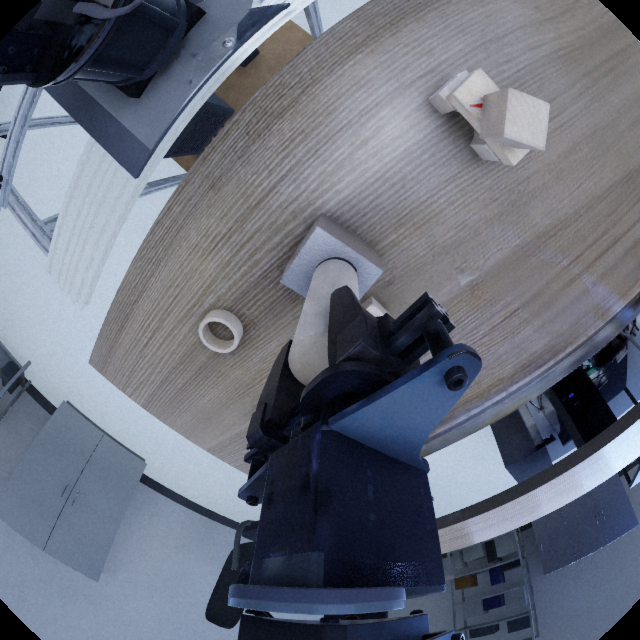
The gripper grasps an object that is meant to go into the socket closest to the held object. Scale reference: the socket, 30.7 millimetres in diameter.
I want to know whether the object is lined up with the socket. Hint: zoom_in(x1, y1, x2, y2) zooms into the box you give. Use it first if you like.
zoom_in(220, 200, 410, 390)
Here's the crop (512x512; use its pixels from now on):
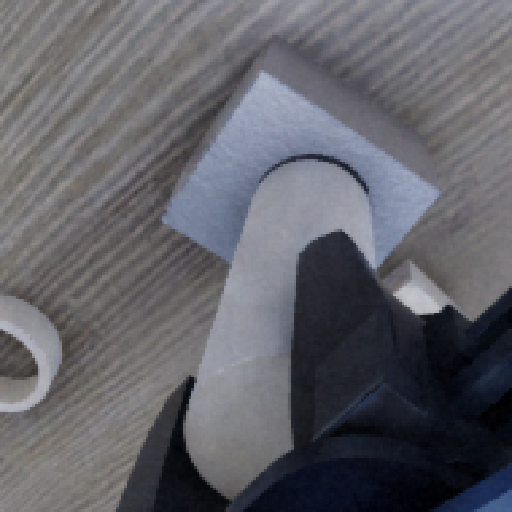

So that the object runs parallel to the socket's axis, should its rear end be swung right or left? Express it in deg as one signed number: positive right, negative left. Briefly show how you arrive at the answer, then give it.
Leading end at [310, 217]
50 mm back along its center line: [299, 313]
If it were straight, that would be at [302, 327]
The difference has a component of 4.3 px left
At about 5.27 px/mm, that's 4.3 / 5.27 = 0.8 mm
Its rear end leans asin(0.8 / 50) = 1° that way, so its leading end points right
Final answer: 1

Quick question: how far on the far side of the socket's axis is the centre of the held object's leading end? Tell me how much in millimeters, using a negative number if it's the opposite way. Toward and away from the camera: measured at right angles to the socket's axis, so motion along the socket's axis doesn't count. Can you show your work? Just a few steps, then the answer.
Leading end at [310, 217], socket at [311, 211]
Gap along the axis ≈ 3.1 mm
Pushed straight in, it lands at [310, 212]
Its miss has a component of 0.9 px farther from the camera
Scale that way ≈ 3.64 px/mm
Offset = 0.9 / 3.64 = 0.2 mm
Final answer: 0.2

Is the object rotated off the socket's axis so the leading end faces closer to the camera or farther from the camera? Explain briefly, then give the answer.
If it were straight, the object would be seen about 25° from end-on
It's seen about 21° from end-on
Its rear end leans 25 - 21 = 4° closer to the camera, so its leading end points farther from the camera
Final answer: farther
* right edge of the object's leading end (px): [370, 222]
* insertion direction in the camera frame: [0.07, -0.54, 0.84]
